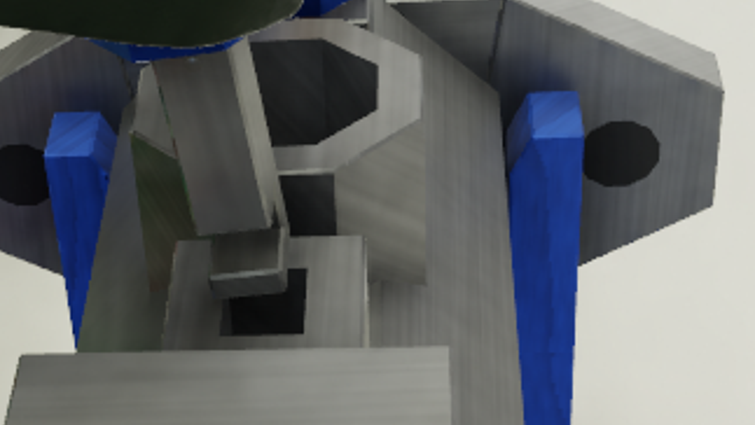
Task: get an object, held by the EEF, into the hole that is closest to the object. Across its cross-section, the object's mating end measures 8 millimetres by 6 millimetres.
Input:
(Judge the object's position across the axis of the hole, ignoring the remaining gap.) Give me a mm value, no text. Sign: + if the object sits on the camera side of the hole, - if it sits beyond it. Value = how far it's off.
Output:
-3.2

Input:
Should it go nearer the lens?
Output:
Yes

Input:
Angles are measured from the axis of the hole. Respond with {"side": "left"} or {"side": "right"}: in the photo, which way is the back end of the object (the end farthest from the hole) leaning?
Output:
{"side": "left"}

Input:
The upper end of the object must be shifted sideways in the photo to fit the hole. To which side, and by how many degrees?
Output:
Right, 6°

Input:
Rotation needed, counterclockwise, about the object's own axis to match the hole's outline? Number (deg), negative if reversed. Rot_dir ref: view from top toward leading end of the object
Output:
0

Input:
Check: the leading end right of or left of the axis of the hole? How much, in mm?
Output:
0.7 mm left

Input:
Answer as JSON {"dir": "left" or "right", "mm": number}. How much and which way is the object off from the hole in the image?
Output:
{"dir": "left", "mm": 0.7}

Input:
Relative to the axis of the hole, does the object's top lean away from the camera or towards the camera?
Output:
towards

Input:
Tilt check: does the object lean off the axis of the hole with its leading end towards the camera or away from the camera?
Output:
away
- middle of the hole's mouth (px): (264, 301)
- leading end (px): (252, 265)
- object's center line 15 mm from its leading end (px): (217, 120)
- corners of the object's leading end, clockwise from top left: (219, 237), (290, 230), (286, 294), (213, 301)
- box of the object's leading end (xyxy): [213, 230, 290, 301]
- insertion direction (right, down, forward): [0.14, 0.77, 0.62]
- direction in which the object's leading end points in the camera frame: [0.25, 0.72, 0.65]
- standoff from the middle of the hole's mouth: 1.3 mm
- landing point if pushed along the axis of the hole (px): (253, 278)
